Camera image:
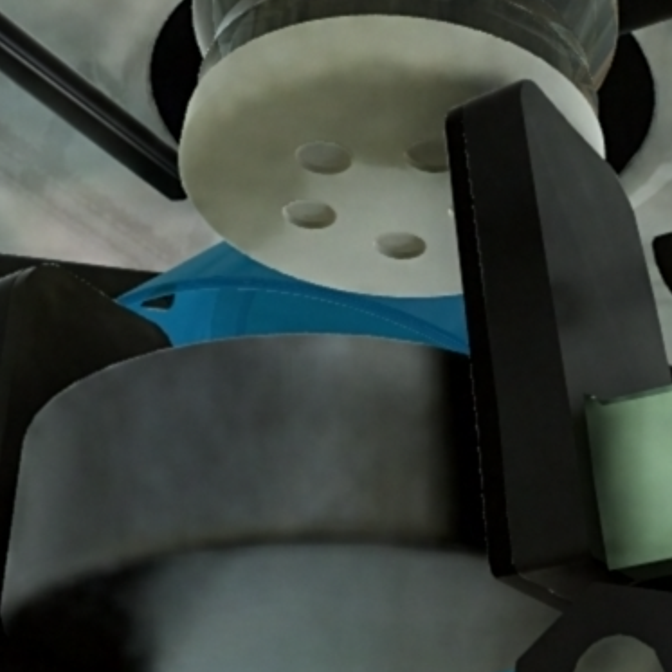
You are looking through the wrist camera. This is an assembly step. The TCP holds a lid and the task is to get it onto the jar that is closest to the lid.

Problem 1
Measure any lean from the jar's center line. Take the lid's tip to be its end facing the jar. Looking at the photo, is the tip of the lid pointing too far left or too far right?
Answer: It's pointing too far left.
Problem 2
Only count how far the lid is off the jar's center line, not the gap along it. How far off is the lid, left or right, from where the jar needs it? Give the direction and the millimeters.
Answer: 5.3 mm left
